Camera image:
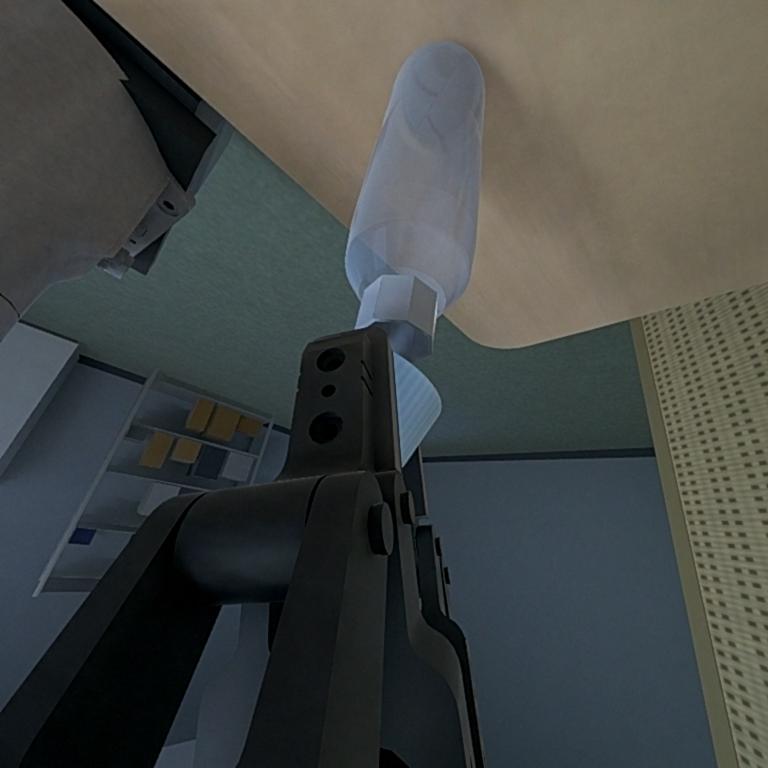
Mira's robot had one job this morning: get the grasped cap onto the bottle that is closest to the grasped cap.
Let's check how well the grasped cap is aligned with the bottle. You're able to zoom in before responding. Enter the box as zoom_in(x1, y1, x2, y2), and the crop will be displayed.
zoom_in(330, 260, 510, 440)
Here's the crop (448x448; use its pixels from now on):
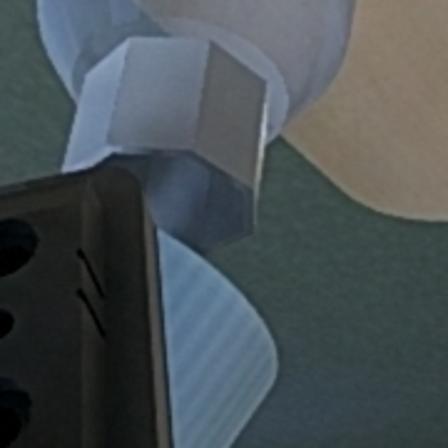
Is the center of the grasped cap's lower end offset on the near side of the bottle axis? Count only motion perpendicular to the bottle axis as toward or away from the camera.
yes
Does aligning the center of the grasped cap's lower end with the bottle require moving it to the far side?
yes
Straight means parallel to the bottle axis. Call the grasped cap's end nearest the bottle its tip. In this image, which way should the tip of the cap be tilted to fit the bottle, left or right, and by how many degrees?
Left, 25 degrees
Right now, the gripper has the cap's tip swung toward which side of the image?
Right
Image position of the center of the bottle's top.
x=158, y=206
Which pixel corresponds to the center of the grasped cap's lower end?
x=160, y=300
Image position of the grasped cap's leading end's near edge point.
x=172, y=234
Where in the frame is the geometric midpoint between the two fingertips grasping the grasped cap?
x=99, y=346
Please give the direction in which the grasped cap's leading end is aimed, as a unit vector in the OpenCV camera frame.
[0.56, -0.75, 0.35]
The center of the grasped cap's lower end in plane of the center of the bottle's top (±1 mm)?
no
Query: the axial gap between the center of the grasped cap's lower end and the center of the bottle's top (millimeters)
17
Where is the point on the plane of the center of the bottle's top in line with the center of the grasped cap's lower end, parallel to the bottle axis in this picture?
x=180, y=184
